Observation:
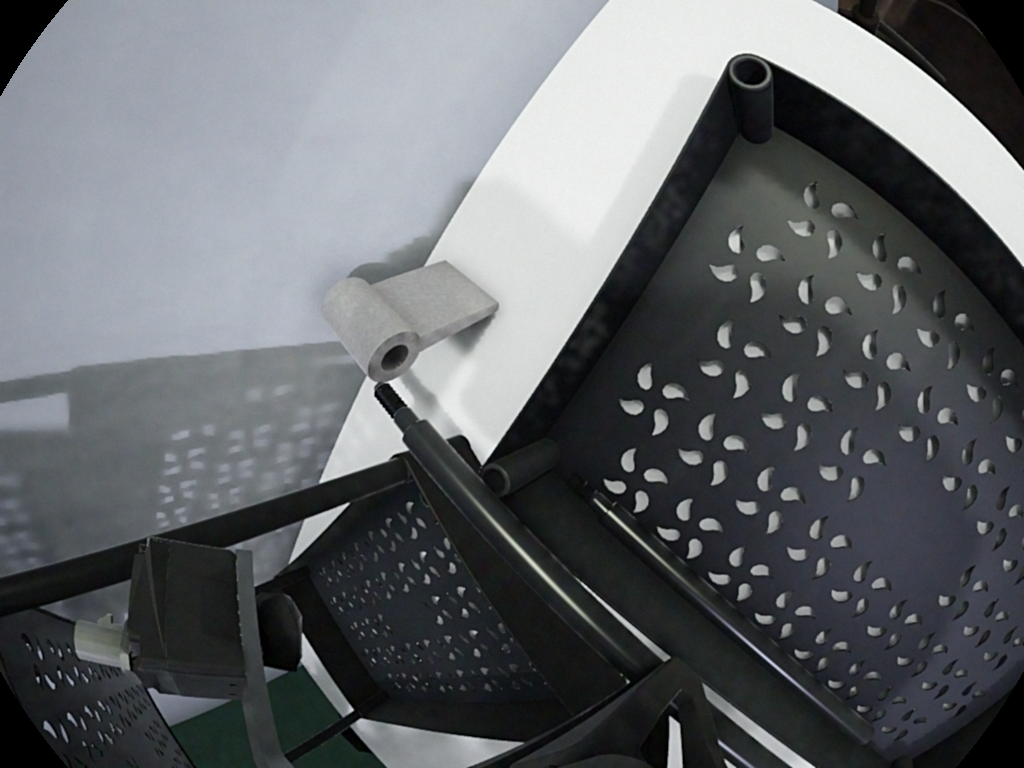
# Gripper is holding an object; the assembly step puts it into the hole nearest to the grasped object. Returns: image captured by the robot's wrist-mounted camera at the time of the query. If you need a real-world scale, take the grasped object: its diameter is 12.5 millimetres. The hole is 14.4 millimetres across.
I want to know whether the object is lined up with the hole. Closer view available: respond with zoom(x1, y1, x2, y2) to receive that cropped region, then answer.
zoom(280, 330, 460, 510)
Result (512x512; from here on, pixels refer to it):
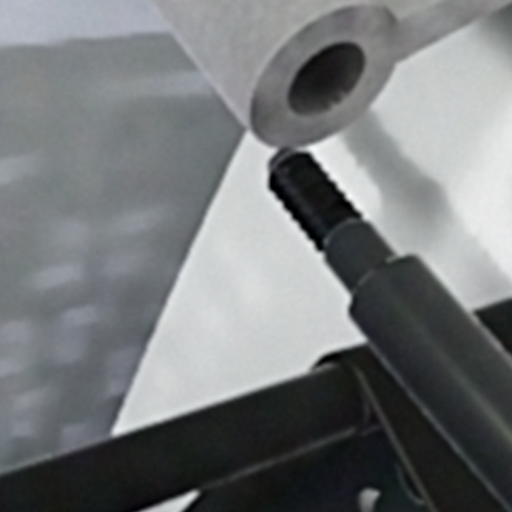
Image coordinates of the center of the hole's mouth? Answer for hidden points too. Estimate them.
(327,79)
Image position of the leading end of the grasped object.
(281,160)
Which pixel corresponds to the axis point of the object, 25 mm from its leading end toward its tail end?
(384,286)
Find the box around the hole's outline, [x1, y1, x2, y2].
[287, 41, 365, 116]
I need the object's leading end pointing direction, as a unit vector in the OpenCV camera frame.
[-0.67, -0.65, 0.36]
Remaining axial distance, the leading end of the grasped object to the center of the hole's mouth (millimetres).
12.9 mm
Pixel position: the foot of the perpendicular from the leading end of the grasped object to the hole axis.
(374,132)
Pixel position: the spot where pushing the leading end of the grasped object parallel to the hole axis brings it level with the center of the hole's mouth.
(235,103)
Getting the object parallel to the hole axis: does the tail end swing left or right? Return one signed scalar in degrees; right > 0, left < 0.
1
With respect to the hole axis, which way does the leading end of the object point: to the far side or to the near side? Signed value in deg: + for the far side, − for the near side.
0
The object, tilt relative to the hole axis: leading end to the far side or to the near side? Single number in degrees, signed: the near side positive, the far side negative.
0
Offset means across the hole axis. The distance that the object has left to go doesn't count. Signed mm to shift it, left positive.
-12.7 mm
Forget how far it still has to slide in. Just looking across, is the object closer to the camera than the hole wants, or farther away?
closer
